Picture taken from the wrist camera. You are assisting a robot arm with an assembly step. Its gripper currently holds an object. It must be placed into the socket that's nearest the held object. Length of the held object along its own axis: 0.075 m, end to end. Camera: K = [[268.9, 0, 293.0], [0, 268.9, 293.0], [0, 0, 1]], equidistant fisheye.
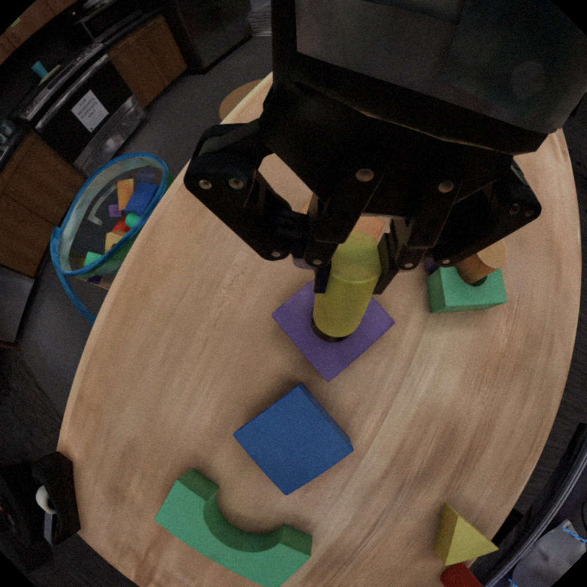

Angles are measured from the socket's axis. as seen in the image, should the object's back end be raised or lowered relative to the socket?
it should be lowered.
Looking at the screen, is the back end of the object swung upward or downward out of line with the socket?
upward
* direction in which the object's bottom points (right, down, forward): [0.01, 0.52, 0.85]
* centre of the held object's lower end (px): [337, 315]
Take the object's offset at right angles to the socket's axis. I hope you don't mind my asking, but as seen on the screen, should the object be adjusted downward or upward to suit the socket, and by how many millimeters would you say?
Downward, 1.4 mm
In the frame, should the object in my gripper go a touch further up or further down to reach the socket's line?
down
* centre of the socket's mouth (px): [333, 318]
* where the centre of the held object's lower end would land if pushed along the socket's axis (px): [336, 317]
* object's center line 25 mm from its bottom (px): [341, 299]
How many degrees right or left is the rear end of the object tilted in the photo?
5.0° right.
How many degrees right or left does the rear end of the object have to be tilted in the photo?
5.0° left.
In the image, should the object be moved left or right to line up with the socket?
Left
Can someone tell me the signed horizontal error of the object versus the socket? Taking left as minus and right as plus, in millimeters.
+2.4 mm
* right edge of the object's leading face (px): [360, 315]
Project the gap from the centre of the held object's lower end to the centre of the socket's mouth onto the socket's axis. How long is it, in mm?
Can't tell exactly when looking along the axis: roughly 6 to 29 mm. A side view would help.
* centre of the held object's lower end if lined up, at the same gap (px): [333, 317]
